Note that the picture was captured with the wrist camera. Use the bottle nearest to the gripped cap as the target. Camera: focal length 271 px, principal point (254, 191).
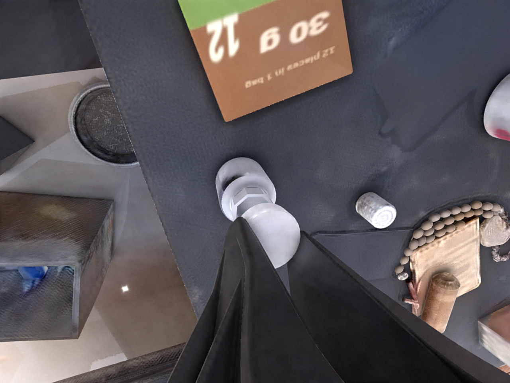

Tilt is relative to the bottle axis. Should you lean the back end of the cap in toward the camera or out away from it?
away
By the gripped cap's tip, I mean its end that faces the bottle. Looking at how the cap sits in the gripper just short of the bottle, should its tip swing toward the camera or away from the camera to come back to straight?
Its tip should swing 8.6° toward the camera.
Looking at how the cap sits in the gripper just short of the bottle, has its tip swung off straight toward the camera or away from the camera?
Its tip has swung 8.6° away from the camera.
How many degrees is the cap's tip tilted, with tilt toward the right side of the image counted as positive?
-7.5°
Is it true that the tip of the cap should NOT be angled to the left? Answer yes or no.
yes
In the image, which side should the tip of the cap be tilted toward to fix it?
Right
